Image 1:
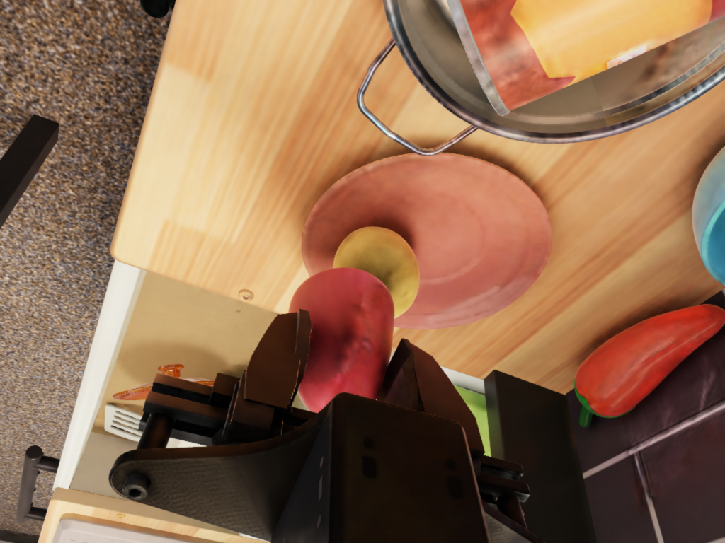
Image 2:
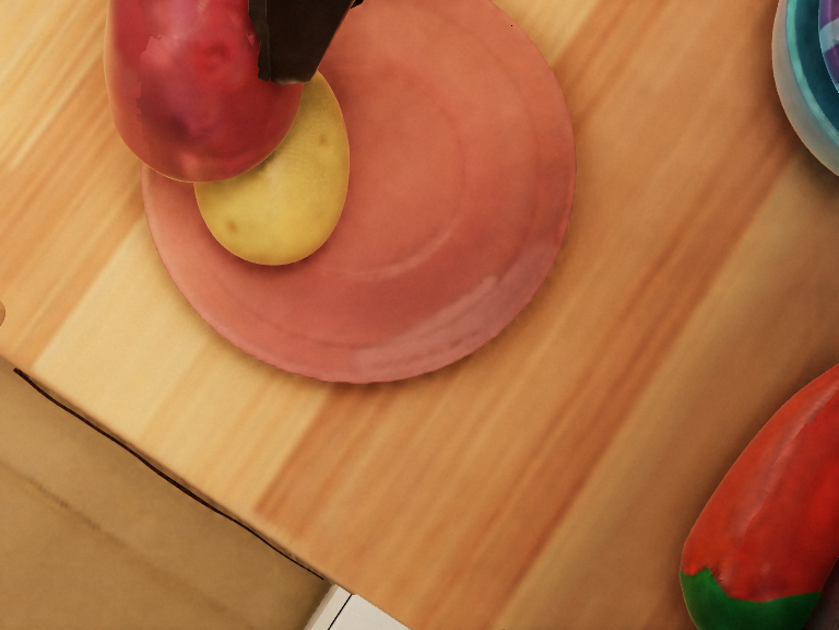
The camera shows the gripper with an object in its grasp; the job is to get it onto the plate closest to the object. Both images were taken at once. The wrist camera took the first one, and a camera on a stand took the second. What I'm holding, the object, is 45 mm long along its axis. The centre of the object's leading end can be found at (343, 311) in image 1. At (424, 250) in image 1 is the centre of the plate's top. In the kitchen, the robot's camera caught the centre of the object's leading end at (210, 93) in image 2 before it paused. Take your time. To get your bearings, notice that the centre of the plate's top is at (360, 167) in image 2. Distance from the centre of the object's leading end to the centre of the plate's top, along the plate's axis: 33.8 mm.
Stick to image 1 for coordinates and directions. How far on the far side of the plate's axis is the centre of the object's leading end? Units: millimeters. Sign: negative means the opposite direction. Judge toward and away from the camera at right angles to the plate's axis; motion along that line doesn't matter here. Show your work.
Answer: Image 1: leading end at (343, 311), plate at (424, 250)
Image 2: leading end at (210, 93), plate at (360, 167)
Let g be the gap along the axis, d the offset away from image 1's camera, and s the offset to the right in image 1
s ≈ -29.9 mm
In image 1 it looks 20.7 mm out along the axis: 0.72 g + 0.69 d + 0.06 s = 20.7
In image 2 it looks 15.3 mm out along the axis: 0.26 g - 0.96 d - 0.14 s = 15.3
Solving: g = 33.6 mm, d = -2.5 mm
Final answer: -2.5
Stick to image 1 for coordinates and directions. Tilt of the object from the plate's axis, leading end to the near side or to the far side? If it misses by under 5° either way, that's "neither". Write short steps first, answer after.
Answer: Leading end at (343, 311)
30 mm back along its center line: (339, 373)
If it were straight, that would be at (337, 383)
The difference has a component of 9.0 px to the near side
At about 1.68 px/mm, that's 9.0 / 1.68 = 5.4 mm
Its rear end leans asin(5.4 / 30) = 10° that way, so its leading end points to the far side
Final answer: Far side
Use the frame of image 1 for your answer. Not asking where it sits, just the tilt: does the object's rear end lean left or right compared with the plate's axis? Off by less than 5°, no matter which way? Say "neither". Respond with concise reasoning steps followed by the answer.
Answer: Leading end at (343, 311)
30 mm back along its center line: (339, 373)
If it were straight, that would be at (337, 383)
The difference has a component of 2.6 px right
At about 3.1 px/mm, that's 2.6 / 3.1 = 0.8 mm
Its rear end leans asin(0.8 / 30) = 2° that way, so its leading end points left
Final answer: neither
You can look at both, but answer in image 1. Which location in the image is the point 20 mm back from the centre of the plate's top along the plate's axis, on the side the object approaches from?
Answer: (425, 288)
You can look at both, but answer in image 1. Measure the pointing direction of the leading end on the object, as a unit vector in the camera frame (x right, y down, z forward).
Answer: [0.02, -0.61, 0.79]
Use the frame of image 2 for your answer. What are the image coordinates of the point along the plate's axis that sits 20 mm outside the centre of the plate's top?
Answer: (359, 142)
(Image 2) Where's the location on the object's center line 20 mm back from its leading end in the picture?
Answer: (203, 40)
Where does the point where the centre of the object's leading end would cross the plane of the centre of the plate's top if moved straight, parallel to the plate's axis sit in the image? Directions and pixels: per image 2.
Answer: (229, 141)
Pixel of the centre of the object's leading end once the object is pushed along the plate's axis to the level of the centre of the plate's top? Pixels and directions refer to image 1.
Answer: (349, 244)
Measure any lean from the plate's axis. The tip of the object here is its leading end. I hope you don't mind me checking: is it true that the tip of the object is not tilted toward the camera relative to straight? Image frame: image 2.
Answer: No
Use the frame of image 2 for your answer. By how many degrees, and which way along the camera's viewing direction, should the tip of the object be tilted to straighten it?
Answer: 9° away from the camera
